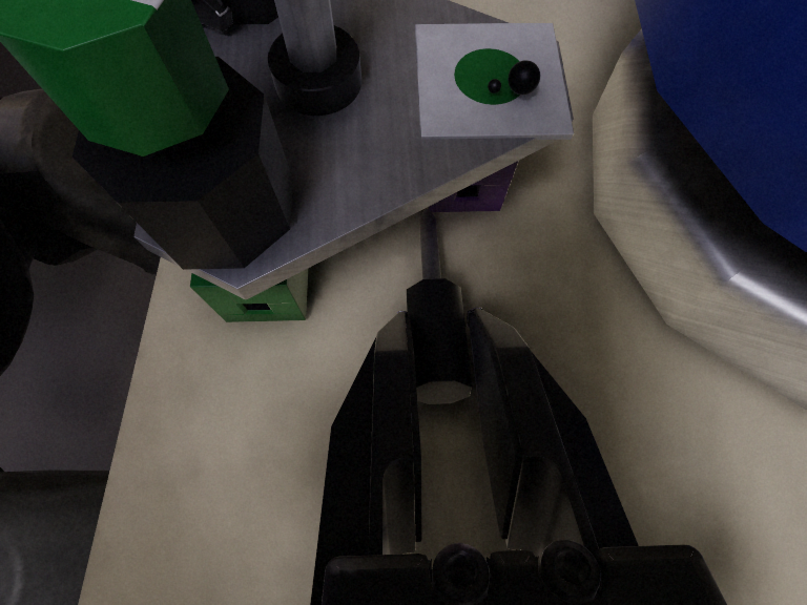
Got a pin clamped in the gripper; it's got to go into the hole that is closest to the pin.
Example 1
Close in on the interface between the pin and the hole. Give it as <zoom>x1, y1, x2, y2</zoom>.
<zoom>350, 160, 510, 320</zoom>
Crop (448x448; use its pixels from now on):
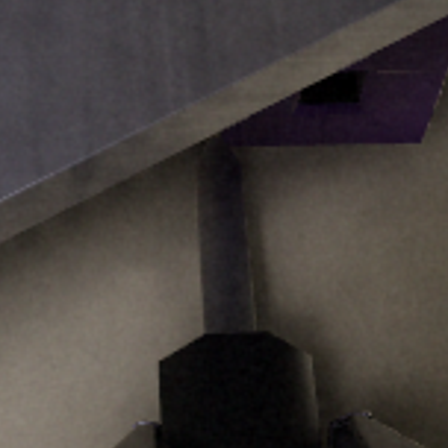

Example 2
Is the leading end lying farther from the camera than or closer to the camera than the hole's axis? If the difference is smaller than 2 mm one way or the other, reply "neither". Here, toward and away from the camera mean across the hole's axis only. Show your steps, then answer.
Leading end at (215, 141), hole at (332, 92)
Gap along the axis ≈ 1.1 mm
Pushed straight in, it lands at (214, 132)
Its miss has a component of 30.8 px farther from the camera
Scale that way ≈ 5.32 px/mm
Offset = 30.8 / 5.32 = 5.8 mm
Answer: farther

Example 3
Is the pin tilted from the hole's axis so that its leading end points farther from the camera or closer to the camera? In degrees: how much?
farther, 11 deg

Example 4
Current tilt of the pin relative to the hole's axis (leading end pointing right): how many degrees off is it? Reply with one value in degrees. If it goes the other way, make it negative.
-2
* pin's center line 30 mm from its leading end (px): (234, 379)
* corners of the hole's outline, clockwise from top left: (304, 74), (367, 72), (359, 108), (299, 110)
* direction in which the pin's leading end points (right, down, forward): [-0.03, -0.84, 0.54]
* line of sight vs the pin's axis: 47 deg
